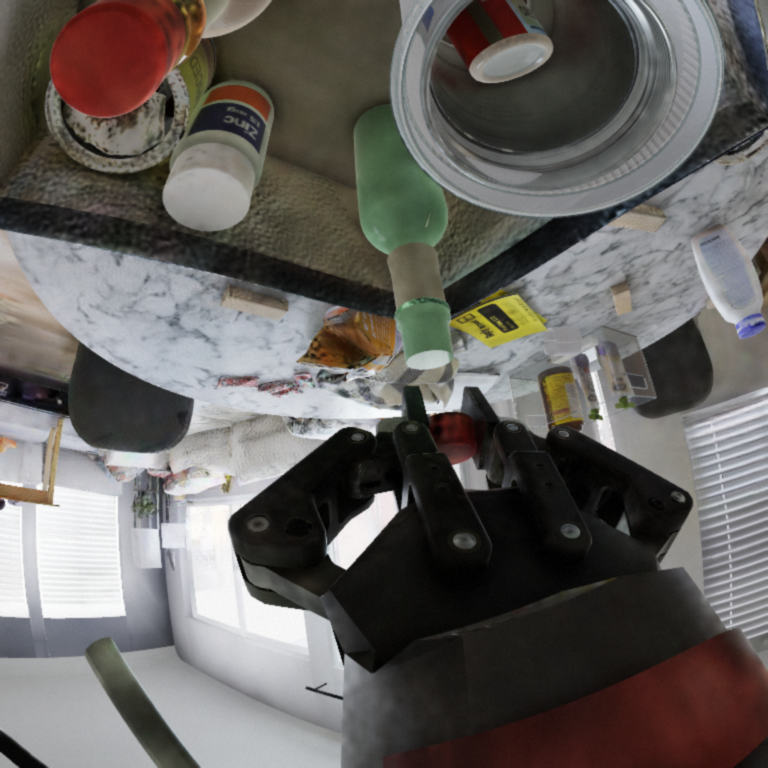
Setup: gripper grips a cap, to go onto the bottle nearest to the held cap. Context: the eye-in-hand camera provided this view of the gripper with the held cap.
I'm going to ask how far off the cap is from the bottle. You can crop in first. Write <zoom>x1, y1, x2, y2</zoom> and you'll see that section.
<zoom>330, 320, 520, 510</zoom>
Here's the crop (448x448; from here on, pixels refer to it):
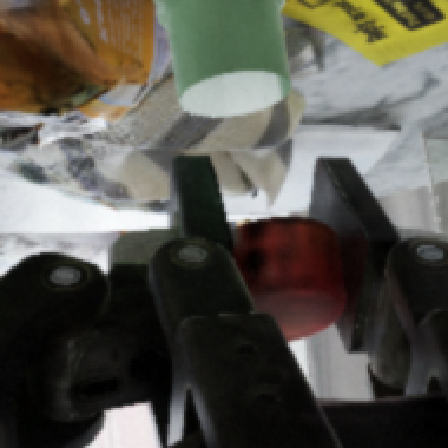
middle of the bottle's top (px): (235,95)
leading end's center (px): (271,251)
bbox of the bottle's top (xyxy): [178, 70, 292, 117]
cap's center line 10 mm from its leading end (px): (278,301)
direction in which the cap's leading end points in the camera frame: [-0.03, -0.80, 0.60]
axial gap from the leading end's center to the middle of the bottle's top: 30 mm

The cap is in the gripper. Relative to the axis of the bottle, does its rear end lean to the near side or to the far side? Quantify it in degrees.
near side, 17.3 degrees

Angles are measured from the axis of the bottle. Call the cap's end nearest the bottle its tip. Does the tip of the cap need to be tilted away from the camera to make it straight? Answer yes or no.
no

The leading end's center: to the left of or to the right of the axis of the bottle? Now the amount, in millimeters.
right, 3 mm

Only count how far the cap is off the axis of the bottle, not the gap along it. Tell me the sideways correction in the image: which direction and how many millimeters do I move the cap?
Left, 3 mm

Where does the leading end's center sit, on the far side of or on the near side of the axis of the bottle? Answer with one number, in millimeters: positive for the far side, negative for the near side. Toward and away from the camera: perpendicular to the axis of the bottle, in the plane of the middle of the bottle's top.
0
